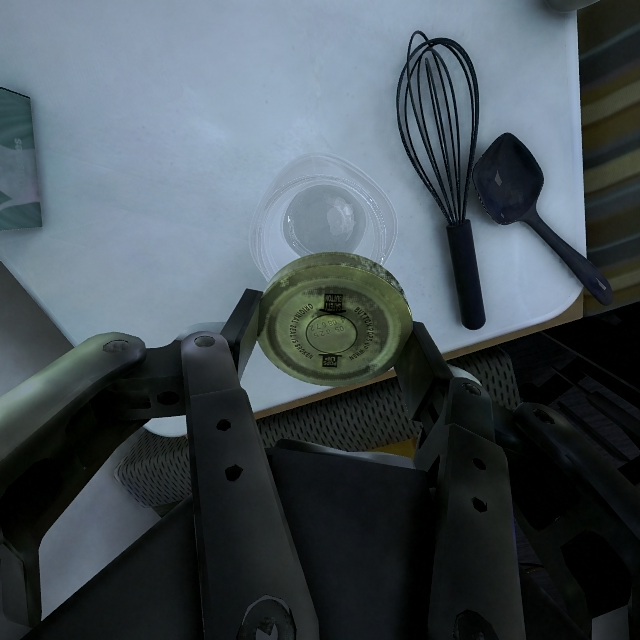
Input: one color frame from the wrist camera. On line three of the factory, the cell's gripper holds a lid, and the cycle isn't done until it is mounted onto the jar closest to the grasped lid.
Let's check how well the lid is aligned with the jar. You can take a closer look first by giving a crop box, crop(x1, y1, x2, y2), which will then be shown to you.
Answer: crop(150, 80, 540, 470)
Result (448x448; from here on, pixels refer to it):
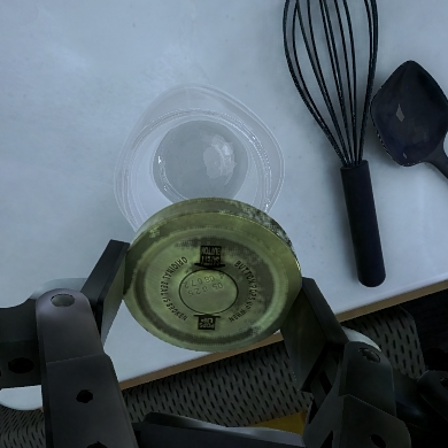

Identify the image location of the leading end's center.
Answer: (209, 276)

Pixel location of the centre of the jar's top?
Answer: (195, 193)

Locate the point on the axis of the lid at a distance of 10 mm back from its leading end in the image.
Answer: (209, 292)

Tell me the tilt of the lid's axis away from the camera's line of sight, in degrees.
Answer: 37

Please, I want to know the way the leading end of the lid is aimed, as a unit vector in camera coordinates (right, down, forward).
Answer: [0.06, -0.60, 0.80]

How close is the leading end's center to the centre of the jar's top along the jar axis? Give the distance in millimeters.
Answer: Can't tell exactly from nearly end-on: roughly 8 to 22 mm. A side view would settle it.

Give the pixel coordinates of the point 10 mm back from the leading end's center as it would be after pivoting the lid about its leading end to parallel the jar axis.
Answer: (210, 287)

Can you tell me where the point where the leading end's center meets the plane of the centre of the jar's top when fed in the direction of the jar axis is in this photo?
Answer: (209, 263)

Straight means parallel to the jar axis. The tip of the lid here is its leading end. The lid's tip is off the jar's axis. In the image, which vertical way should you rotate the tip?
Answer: Down

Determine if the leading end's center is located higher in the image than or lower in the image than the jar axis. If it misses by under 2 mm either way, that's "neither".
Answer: lower

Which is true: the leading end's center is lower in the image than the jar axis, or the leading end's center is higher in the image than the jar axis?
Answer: lower

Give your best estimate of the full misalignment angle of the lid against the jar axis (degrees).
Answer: 14
